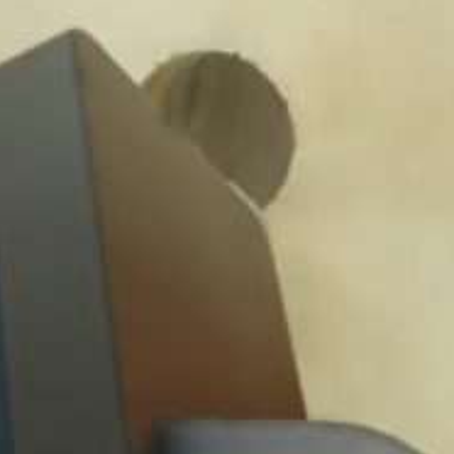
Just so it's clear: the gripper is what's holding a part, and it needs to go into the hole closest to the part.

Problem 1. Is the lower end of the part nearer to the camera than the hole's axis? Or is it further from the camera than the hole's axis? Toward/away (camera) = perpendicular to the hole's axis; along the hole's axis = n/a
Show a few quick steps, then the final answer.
Leading end at (227, 239), hole at (206, 140)
Gap along the axis ≈ 7.7 mm
Pushed straight in, it lands at (257, 227)
Its miss has a component of 21.3 px nearer to the camera
Scale that way ≈ 11.87 px/mm
Offset = 21.3 / 11.87 = 1.8 mm
Answer: Nearer
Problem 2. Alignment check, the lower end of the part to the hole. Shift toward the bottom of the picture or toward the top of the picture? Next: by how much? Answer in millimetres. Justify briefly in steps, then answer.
Leading end at (227, 239), hole at (206, 140)
Gap along the axis ≈ 7.7 mm
Pushed straight in, it lands at (257, 227)
Its miss has a component of 98.8 px toward the bottom of the picture
Scale that way ≈ 12.55 px/mm
Offset = 98.8 / 12.55 = 7.9 mm
Answer: 7.9 mm up
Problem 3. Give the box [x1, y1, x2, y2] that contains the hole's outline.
[122, 50, 292, 228]
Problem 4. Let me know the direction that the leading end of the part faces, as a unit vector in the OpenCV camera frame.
[0.33, 0.03, 0.94]
